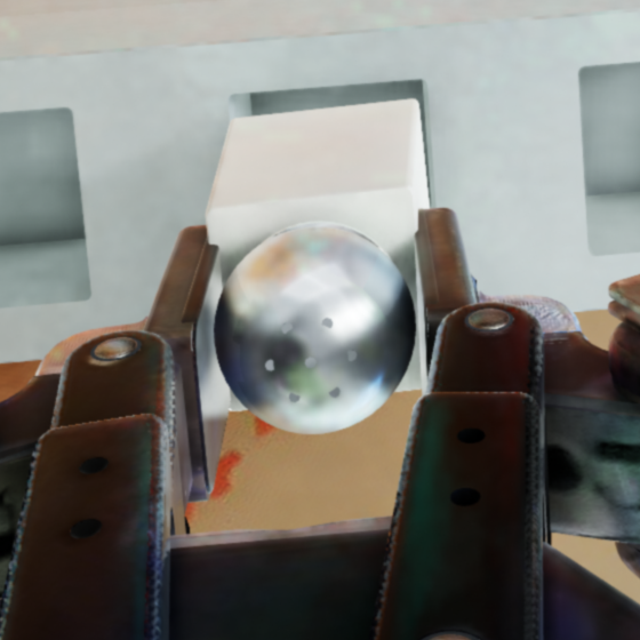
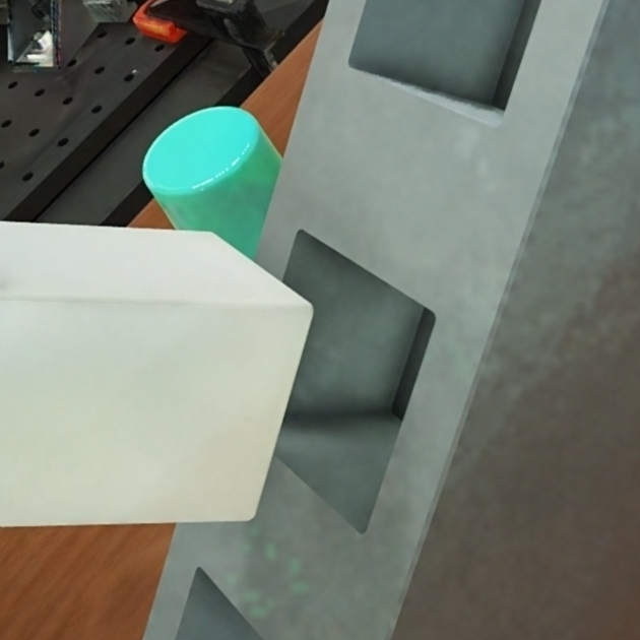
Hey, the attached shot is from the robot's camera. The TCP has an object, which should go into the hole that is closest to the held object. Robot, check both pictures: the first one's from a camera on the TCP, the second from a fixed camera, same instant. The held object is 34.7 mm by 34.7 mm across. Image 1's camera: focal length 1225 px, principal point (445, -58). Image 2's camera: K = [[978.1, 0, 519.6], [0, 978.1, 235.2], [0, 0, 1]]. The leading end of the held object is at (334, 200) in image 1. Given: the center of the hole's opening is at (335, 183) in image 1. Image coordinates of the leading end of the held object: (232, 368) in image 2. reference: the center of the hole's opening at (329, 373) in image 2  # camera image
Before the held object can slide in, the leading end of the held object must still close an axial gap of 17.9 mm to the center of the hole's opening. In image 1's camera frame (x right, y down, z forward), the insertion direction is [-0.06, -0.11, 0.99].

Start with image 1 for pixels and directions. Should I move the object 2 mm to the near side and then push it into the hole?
No. That move goes the wrong way. Swing the object's back end 4° to the far side, pivoting on its leading end. Shift the object 2 mm to the far side. Then push it straight in.
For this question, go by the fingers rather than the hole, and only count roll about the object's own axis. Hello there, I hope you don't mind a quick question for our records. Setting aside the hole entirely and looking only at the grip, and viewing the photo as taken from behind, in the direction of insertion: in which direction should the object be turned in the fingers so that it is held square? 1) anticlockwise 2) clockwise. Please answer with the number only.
2
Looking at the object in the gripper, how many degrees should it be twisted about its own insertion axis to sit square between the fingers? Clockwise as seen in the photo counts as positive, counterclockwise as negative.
2°
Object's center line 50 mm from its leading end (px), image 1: (321, 285)
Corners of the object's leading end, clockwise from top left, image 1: (229, 117), (418, 97), (437, 282), (249, 304)
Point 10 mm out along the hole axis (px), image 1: (333, 199)
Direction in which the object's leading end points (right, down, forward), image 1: [-0.06, -0.03, 1.00]
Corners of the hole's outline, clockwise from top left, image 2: (298, 226), (437, 314), (364, 537), (239, 422)
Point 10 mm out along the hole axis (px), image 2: (280, 375)
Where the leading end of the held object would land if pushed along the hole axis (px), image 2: (322, 365)
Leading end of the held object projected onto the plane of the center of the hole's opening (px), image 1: (336, 172)
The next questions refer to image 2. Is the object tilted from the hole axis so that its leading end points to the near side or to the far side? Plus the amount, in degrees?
Near side, 4°
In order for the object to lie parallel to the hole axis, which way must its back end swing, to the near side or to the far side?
Near side
